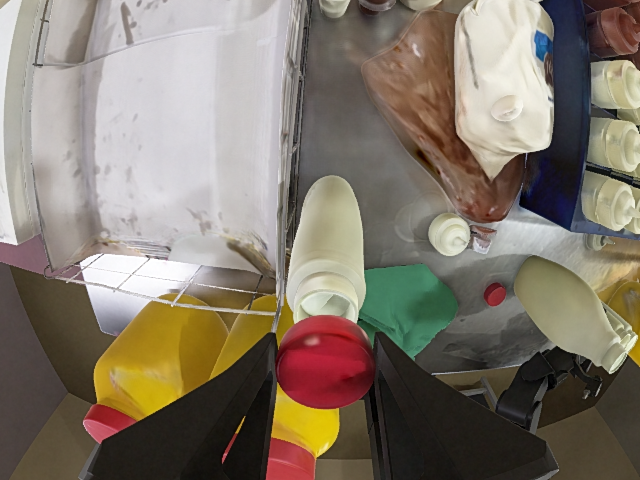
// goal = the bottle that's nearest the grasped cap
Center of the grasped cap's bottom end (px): [325, 355]
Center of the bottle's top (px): [325, 317]
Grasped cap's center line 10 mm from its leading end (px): [325, 370]
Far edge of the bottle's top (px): [325, 342]
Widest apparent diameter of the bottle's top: 66 px
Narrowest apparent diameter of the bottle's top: 52 px
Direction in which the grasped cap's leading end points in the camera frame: [0.03, -0.18, 0.98]
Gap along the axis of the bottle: 30 mm
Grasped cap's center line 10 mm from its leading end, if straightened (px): [325, 373]
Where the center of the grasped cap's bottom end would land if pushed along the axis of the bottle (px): [325, 313]

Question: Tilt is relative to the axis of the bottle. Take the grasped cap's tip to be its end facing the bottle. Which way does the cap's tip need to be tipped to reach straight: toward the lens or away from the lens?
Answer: Toward the lens, by 10.3°.

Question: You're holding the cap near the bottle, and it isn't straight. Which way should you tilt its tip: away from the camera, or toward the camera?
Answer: toward

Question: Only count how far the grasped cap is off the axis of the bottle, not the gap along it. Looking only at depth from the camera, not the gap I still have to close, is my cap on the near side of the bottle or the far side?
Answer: It's on the near side.

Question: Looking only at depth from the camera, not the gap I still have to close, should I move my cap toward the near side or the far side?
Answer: Toward the far side.
